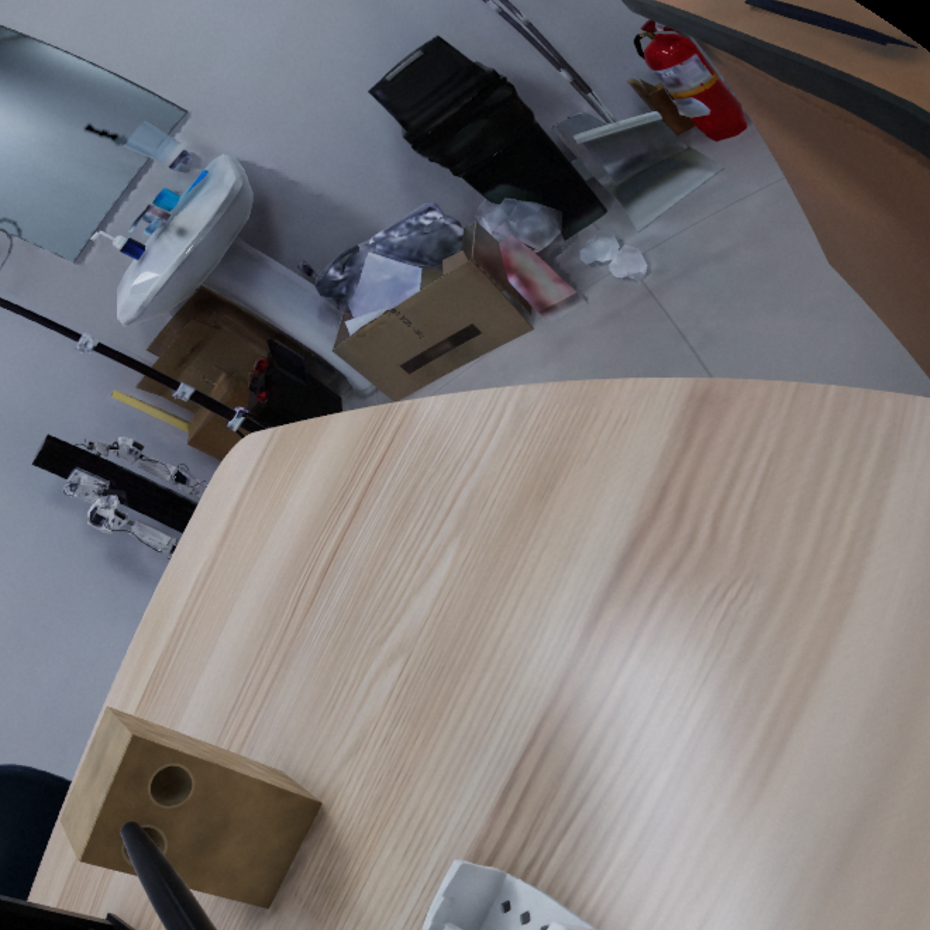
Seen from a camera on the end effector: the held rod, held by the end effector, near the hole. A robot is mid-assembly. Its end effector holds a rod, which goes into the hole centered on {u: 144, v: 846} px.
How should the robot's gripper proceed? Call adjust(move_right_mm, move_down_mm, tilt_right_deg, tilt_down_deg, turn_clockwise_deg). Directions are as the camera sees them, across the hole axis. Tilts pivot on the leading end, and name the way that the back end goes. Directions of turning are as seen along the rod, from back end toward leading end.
adjust(8.2, 16.6, 1, 1, 0)

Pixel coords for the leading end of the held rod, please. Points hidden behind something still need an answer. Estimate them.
(129, 829)

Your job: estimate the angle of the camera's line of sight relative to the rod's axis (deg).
28

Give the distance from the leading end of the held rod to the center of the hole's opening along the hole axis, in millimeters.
15.9

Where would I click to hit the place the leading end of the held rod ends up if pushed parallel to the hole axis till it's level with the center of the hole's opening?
(118, 811)

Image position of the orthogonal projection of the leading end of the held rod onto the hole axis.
(157, 865)
